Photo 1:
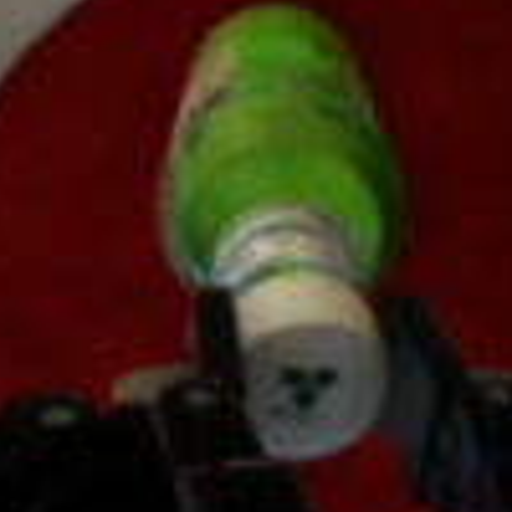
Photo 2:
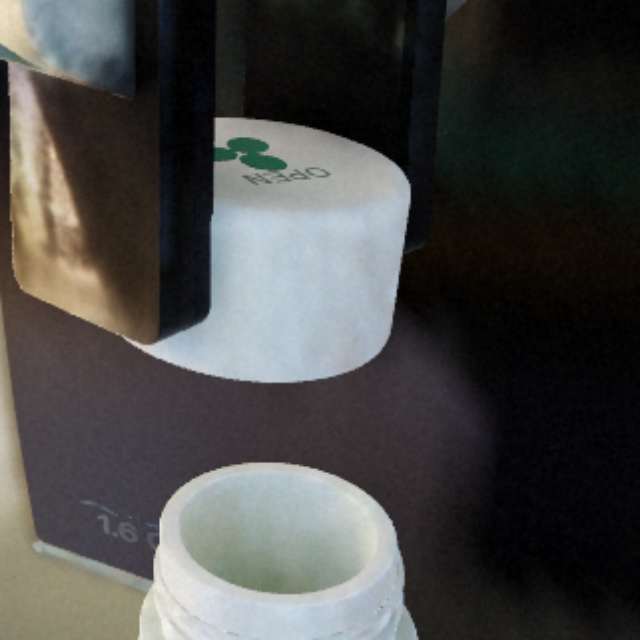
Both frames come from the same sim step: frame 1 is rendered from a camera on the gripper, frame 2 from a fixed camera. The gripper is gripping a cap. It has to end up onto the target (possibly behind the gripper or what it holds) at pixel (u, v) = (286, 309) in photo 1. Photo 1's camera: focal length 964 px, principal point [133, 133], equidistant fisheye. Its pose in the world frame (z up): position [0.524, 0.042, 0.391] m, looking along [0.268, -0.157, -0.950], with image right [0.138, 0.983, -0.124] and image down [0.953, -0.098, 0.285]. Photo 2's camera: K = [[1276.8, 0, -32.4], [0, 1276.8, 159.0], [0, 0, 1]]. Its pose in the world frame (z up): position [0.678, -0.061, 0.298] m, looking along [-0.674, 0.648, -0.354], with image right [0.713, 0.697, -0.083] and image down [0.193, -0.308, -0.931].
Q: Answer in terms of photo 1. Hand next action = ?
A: Tilt the cap's rear end 5.3° left and 4.0° closer to the camera, pivoting on its leading end. Move the cap 1.3 mm left and 5.4 mm farther from the camera. Then push it straight on.
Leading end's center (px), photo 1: [294, 340]
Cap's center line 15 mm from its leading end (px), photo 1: [305, 386]
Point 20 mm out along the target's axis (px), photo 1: [288, 356]
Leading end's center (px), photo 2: [239, 315]
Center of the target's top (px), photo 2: [275, 527]
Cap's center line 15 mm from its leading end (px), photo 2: [255, 181]
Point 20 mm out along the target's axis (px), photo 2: [276, 365]
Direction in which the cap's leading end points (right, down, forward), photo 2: [-0.03, 0.94, 0.34]
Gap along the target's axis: 23.5 mm
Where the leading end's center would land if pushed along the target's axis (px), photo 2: [240, 502]
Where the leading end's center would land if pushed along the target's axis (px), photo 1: [291, 286]
